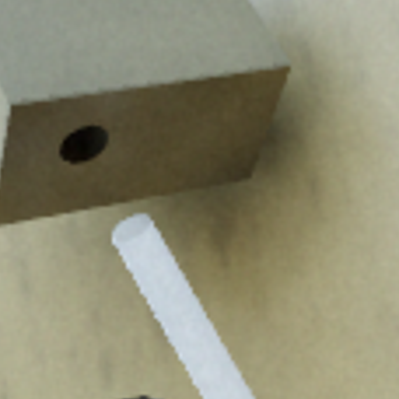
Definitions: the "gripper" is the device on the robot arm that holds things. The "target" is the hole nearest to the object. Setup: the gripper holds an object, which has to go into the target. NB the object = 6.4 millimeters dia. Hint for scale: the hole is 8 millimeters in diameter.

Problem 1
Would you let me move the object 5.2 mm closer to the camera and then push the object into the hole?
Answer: No. Tilt the object's rear end 4° closer to the camera, pivoting on its leading end. Then make that move, and push it straight in.
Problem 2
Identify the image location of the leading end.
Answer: [131, 228]
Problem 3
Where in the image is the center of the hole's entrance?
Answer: [84, 144]
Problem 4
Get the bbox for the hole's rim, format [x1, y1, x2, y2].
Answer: [59, 125, 108, 163]
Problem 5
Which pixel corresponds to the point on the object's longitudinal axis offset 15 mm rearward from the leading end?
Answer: [175, 305]
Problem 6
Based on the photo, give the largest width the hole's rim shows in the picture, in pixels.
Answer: 52
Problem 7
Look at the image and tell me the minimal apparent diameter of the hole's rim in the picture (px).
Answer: 33
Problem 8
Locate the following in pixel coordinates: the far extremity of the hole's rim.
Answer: [92, 158]
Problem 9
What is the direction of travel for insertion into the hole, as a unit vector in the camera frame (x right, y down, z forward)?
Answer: [-0.47, -0.75, 0.47]
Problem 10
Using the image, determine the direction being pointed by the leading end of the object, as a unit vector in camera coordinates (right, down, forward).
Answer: [-0.49, -0.77, 0.40]
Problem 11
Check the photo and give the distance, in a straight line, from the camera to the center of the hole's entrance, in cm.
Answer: 21.1 cm
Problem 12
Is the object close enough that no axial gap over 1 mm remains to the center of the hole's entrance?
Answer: No
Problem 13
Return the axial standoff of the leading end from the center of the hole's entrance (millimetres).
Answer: 14.2
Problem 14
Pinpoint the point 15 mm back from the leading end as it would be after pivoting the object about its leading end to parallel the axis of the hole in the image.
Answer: [172, 302]
